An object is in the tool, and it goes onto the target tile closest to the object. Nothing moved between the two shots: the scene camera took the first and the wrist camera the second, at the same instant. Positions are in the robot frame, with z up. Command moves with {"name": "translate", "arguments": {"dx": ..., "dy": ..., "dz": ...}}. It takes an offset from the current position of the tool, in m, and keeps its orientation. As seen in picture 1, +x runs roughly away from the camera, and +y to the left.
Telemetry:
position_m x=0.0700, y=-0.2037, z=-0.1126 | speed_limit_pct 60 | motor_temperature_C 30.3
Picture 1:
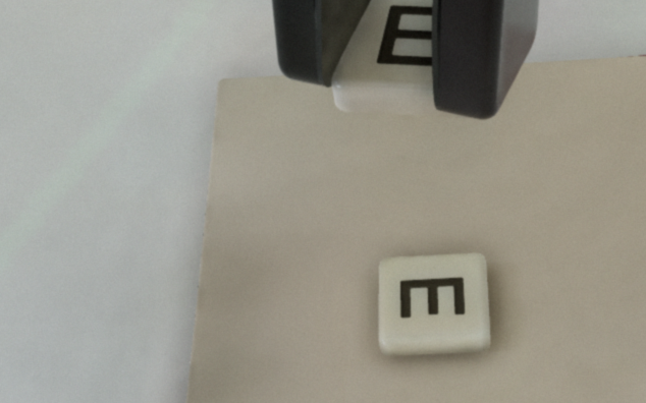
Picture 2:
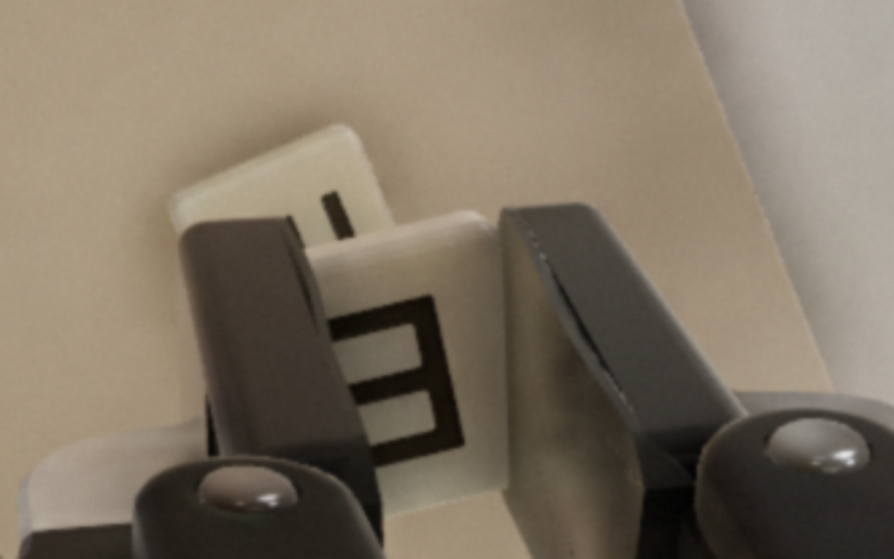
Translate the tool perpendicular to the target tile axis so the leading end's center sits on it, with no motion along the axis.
{"name": "translate", "arguments": {"dx": 0.0039, "dy": 0.0007, "dz": 0.0000}}
